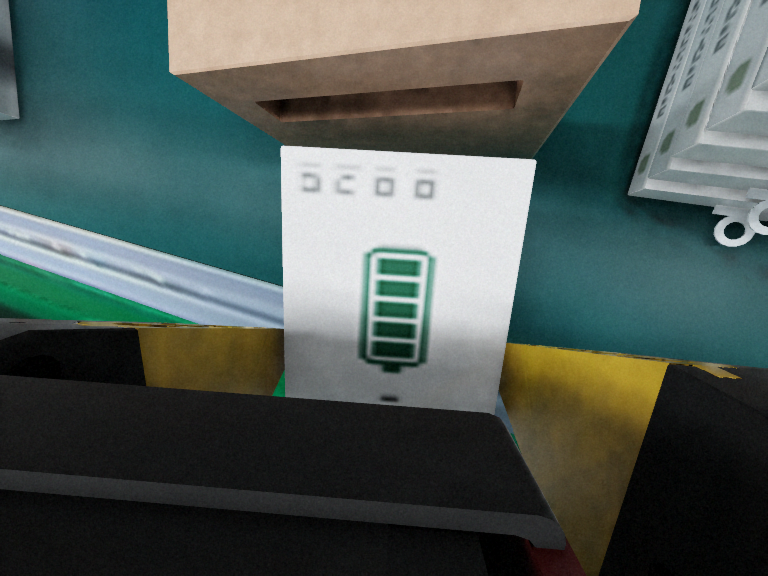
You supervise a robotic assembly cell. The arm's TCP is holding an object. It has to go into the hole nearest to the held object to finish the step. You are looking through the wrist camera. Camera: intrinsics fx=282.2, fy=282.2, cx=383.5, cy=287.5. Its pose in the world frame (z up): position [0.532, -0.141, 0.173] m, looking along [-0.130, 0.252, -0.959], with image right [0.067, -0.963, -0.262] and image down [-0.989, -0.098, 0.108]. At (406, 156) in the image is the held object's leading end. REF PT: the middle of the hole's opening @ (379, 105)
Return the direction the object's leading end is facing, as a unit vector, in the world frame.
[1.00, -0.02, 0.09]

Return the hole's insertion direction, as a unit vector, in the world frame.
[1.00, 0.00, 0.00]

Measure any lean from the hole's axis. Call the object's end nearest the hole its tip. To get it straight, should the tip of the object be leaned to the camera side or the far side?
Lean it 5° to the far side.

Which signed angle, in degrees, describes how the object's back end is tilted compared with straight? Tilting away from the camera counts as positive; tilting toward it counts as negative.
+5°

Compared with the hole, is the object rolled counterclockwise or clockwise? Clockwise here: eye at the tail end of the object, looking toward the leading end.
Clockwise

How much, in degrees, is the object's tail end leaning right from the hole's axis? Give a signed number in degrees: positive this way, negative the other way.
0

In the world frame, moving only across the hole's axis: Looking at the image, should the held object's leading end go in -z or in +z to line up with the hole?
+z

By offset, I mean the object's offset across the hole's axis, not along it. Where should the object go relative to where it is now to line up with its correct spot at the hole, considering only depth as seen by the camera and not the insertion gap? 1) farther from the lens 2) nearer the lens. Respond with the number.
2

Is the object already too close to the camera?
No
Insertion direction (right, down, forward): [0.07, -0.99, -0.13]
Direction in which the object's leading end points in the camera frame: [0.06, -0.97, -0.22]
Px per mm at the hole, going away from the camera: 1.7
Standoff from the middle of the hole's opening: 14 mm
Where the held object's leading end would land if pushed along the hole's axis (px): (409, 111)
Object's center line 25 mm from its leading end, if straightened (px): (400, 234)
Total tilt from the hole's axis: 5°
